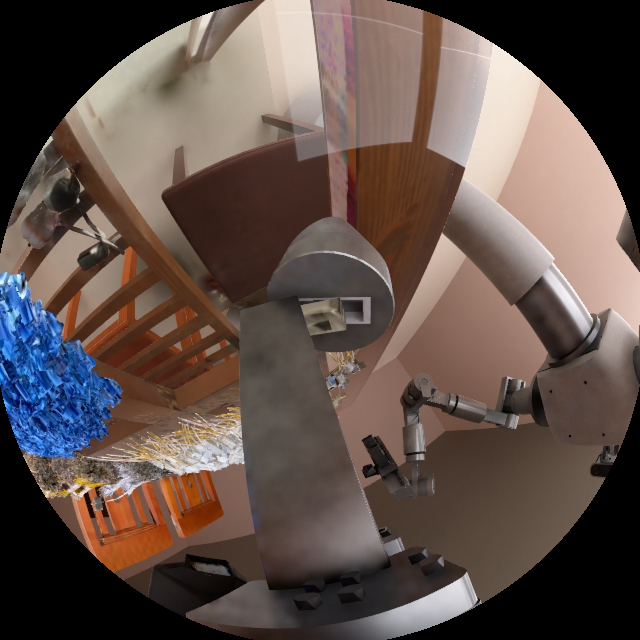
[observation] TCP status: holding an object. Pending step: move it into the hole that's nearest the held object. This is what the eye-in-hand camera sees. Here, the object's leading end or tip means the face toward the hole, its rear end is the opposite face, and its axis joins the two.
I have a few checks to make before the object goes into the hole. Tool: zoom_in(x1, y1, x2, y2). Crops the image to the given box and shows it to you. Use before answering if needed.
zoom_in(240, 230, 410, 400)
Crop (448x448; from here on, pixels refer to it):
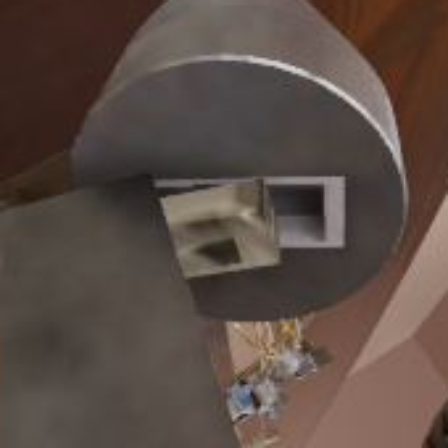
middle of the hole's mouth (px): (233, 214)
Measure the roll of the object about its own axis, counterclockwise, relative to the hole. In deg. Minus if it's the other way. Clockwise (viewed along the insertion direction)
8.8
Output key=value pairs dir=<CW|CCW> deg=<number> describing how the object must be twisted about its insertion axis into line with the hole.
dir=CW deg=8.8
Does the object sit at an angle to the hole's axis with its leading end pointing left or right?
left
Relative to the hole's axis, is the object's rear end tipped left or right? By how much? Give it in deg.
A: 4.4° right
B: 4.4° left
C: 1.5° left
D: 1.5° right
A
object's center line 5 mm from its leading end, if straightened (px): (180, 241)
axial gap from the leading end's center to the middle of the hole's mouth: 1.4 mm
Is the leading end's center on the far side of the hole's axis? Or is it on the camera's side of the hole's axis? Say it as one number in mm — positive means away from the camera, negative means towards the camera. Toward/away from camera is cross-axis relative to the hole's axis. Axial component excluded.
2.2
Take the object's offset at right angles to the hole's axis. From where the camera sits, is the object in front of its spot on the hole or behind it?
behind
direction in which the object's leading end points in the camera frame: [0.07, -0.69, 0.72]
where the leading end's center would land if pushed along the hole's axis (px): (187, 214)
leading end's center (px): (186, 220)
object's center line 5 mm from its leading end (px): (183, 242)
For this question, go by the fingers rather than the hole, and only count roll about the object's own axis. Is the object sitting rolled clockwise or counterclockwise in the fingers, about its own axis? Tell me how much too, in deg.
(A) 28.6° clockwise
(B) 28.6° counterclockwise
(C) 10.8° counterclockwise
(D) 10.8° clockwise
C
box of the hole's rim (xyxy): [137, 183, 325, 242]
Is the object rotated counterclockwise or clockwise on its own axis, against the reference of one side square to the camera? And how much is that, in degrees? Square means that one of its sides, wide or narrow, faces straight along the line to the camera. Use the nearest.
25.2° counterclockwise
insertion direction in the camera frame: [0.15, -0.68, 0.72]
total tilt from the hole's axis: 4.4°
